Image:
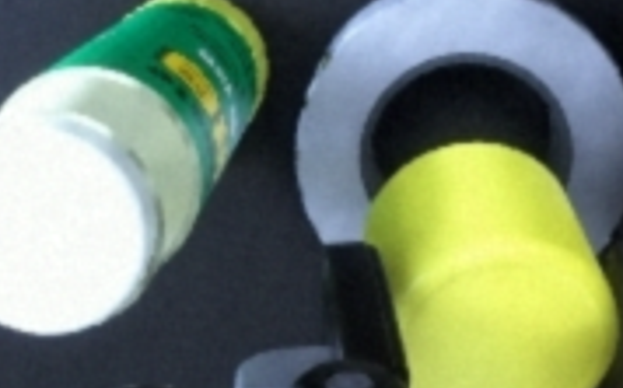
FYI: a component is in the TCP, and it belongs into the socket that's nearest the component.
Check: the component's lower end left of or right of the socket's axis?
Left
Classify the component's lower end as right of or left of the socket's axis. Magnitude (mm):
1.3 mm left
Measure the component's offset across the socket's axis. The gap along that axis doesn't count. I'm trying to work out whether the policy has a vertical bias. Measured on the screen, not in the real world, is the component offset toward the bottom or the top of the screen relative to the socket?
Bottom
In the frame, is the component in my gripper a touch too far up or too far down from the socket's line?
down
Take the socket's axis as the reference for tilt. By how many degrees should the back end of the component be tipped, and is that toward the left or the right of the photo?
7°, toward the left.
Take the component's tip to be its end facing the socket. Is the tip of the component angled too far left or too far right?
Too far left
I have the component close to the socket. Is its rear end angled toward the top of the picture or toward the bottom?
Bottom
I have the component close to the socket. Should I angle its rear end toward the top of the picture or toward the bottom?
Top
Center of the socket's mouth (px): (464, 157)
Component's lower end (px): (467, 235)
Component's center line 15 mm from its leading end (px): (484, 288)
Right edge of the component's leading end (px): (571, 233)
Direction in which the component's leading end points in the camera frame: [0.01, -0.48, 0.88]
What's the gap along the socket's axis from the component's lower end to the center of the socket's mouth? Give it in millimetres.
Can't tell exactly from nearly end-on: about 26 to 50 mm. A look from the side would settle it.
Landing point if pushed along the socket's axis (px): (456, 171)
